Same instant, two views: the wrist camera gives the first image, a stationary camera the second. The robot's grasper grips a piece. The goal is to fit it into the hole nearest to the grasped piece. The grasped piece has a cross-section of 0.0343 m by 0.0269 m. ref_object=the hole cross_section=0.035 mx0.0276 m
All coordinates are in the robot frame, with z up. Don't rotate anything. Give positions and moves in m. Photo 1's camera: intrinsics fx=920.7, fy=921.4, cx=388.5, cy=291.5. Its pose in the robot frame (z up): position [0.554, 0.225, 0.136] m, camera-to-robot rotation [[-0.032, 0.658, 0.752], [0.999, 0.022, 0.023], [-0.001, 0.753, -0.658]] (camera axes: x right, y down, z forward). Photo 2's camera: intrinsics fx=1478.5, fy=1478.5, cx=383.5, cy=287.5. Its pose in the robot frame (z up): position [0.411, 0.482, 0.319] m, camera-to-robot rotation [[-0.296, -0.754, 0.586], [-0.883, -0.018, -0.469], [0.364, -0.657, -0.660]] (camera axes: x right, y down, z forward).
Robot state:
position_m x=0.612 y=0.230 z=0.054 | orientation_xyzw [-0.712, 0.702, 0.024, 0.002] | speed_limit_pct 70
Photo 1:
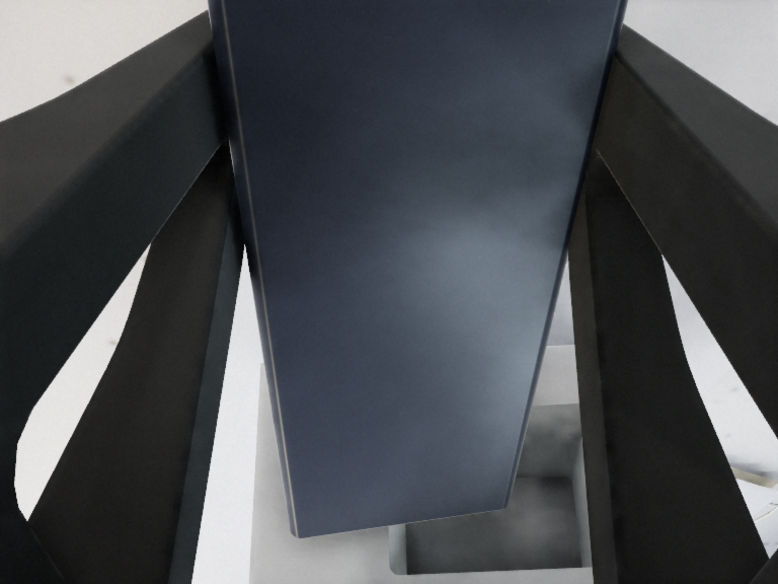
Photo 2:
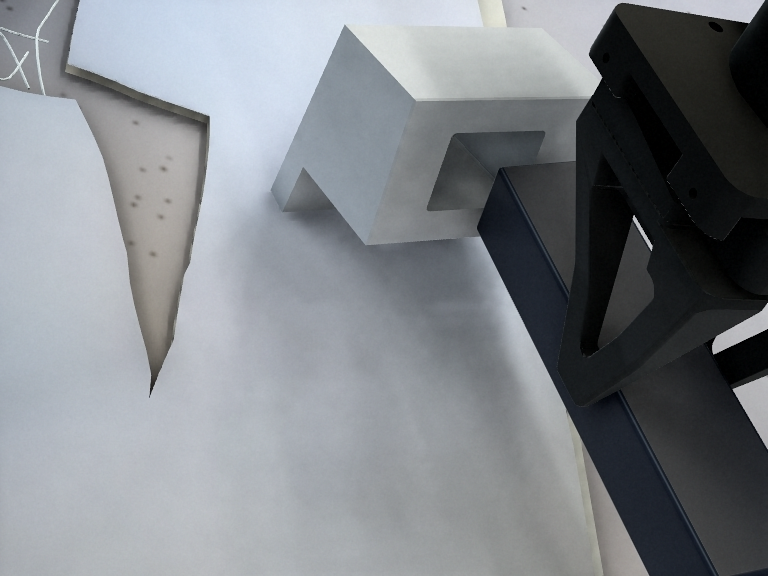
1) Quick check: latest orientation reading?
[-0.712, 0.702, 0.024, 0.002]
